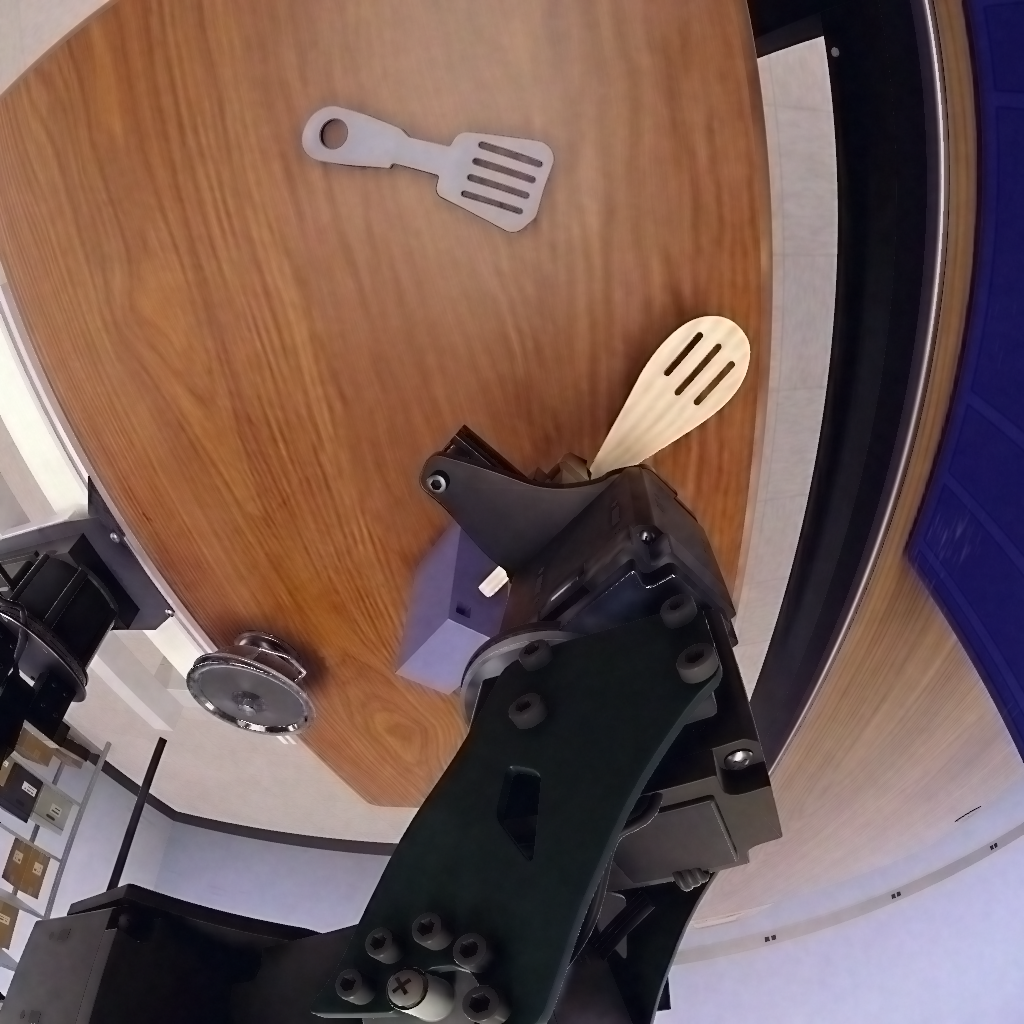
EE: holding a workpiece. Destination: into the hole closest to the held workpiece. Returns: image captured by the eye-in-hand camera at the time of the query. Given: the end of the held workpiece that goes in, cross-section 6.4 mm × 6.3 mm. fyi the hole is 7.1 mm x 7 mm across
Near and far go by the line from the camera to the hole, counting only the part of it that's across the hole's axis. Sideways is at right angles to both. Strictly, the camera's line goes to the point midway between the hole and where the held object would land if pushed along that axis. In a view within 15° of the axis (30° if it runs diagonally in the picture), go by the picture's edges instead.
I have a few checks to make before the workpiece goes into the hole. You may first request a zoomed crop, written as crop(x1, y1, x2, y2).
crop(440, 540, 540, 640)
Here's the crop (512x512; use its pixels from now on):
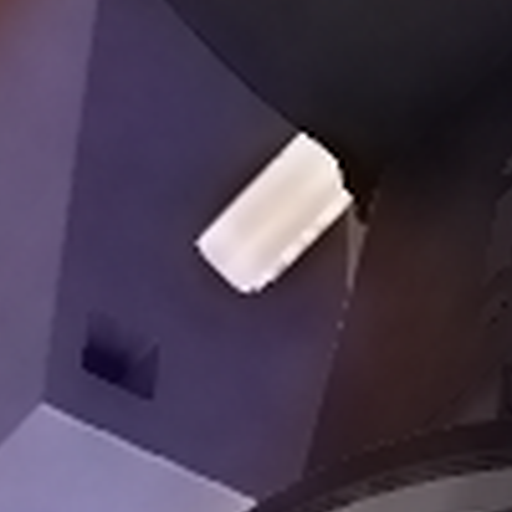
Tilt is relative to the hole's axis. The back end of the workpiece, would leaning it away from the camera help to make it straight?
No
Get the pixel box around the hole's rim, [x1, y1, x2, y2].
[81, 306, 160, 403]
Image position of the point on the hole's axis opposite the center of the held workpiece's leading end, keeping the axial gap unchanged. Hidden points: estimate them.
[184, 290]
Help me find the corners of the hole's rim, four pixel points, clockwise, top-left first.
[89, 306], [160, 339], [154, 403], [81, 369]
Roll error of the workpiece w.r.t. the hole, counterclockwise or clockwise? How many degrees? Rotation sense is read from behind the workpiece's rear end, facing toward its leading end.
34° clockwise
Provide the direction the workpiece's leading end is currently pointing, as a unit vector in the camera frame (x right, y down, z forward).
[-0.61, 0.68, 0.41]
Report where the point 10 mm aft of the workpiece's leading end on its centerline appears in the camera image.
[305, 187]
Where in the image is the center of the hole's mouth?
[121, 354]
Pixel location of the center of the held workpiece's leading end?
[233, 261]
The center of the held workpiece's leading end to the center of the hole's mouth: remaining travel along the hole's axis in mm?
10 mm
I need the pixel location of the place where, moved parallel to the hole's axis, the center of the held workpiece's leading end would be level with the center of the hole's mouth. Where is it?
[171, 325]
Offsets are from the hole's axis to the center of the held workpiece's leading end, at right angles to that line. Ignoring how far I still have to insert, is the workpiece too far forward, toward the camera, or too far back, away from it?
It's too far back.
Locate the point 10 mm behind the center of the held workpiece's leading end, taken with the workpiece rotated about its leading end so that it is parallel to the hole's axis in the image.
[301, 192]
